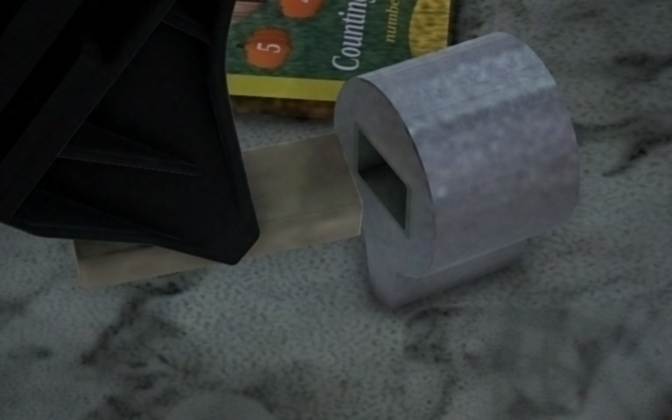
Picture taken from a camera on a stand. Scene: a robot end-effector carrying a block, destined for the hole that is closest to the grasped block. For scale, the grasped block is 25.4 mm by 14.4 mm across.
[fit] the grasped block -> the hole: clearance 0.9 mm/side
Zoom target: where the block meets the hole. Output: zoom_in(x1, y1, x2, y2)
zoom_in(220, 30, 450, 260)
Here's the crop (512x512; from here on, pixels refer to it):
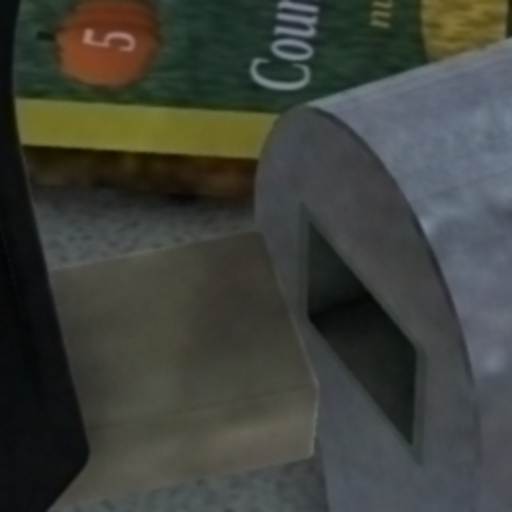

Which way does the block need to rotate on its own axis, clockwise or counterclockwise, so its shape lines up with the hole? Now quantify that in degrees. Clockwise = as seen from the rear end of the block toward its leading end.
11° counterclockwise
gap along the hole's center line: 10 mm
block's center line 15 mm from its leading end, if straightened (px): [177, 380]
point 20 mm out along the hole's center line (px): [213, 383]
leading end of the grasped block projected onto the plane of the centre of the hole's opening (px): [358, 318]
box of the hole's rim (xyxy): [307, 218, 416, 448]

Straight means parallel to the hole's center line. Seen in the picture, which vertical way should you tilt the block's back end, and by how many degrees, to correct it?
Down, 8°
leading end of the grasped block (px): [288, 342]
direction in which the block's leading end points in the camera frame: [0.96, -0.19, 0.20]

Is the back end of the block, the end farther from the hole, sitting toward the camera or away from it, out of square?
Away from it

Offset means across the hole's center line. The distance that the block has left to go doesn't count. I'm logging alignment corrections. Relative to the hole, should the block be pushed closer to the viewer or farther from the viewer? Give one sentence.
It should be pushed farther from the viewer.
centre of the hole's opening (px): [360, 332]
